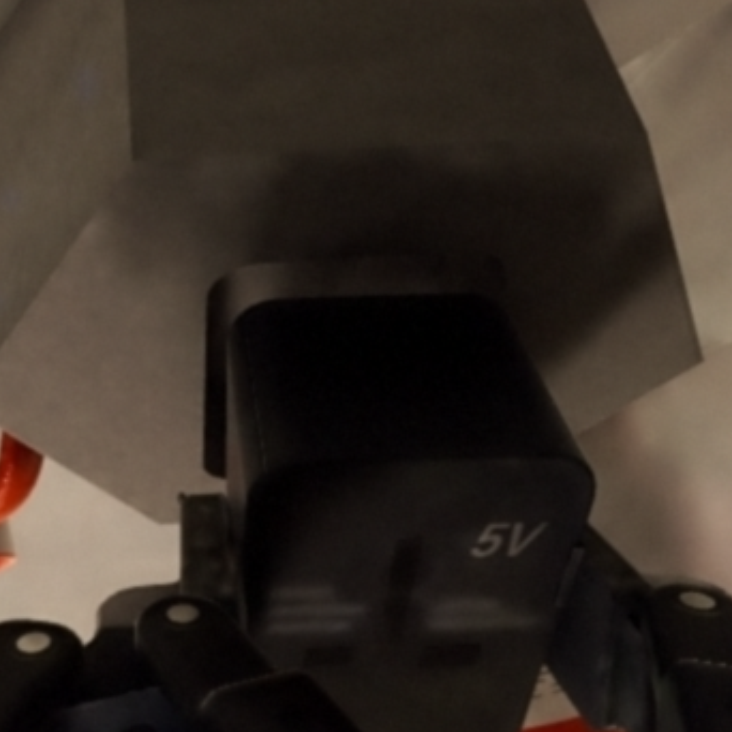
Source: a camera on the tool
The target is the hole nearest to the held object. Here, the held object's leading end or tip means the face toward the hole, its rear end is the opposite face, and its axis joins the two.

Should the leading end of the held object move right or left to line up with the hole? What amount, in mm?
left, 0.6 mm
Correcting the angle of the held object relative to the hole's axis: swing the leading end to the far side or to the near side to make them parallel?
near side
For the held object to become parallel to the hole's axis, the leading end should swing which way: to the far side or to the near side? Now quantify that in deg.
near side, 21°
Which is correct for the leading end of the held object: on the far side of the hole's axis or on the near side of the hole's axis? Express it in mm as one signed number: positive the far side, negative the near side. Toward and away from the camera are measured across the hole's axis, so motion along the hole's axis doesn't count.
-0.3
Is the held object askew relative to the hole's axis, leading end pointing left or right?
left
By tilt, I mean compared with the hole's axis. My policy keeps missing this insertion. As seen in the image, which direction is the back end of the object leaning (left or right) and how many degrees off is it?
Right, 2 degrees
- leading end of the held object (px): (352, 464)
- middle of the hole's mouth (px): (335, 385)
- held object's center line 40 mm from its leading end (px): (395, 641)
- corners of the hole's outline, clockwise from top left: (207, 266), (523, 248), (424, 469), (202, 482)
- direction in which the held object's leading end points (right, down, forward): [-0.01, -0.58, 0.81]
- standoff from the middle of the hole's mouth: 17.7 mm
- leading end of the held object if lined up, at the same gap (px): (349, 465)
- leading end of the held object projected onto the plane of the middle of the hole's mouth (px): (338, 384)
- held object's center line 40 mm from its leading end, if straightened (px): (392, 683)
